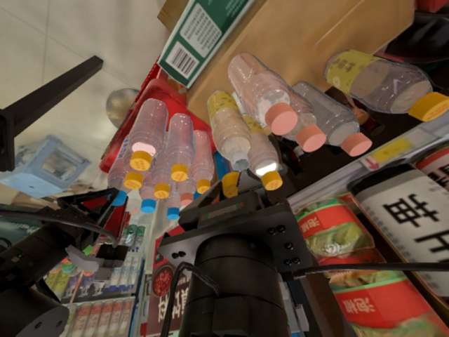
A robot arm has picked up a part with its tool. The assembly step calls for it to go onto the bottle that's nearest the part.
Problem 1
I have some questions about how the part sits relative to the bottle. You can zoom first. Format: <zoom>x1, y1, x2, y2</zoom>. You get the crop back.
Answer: <zoom>220, 130, 320, 230</zoom>
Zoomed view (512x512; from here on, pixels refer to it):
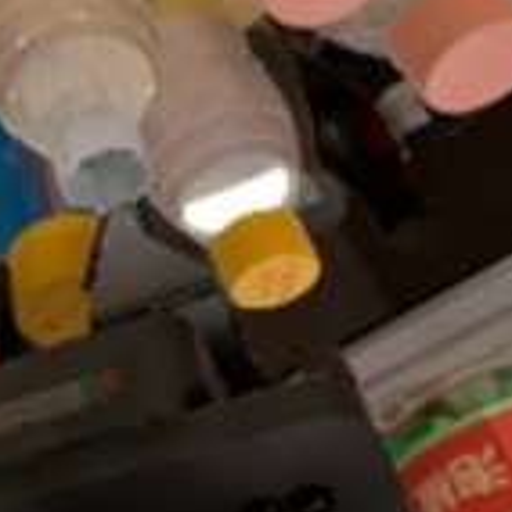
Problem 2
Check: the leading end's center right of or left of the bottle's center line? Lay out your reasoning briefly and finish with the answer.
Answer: Leading end at [70, 256], bottle at [106, 181]
Gap along the axis ≈ 20.0 mm
Pushed straight on, it lands at [55, 199]
Its miss has a component of 54.0 px left
Scale that way ≈ 3.75 px/mm
Offset = 54.0 / 3.75 = 14.4 mm
=> Left
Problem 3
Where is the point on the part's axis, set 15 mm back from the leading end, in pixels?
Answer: [77, 304]
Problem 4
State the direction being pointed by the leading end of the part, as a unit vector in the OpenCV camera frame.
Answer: [-0.06, -0.70, 0.71]
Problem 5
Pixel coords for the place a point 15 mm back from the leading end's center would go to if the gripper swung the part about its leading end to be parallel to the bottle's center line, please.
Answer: [83, 305]
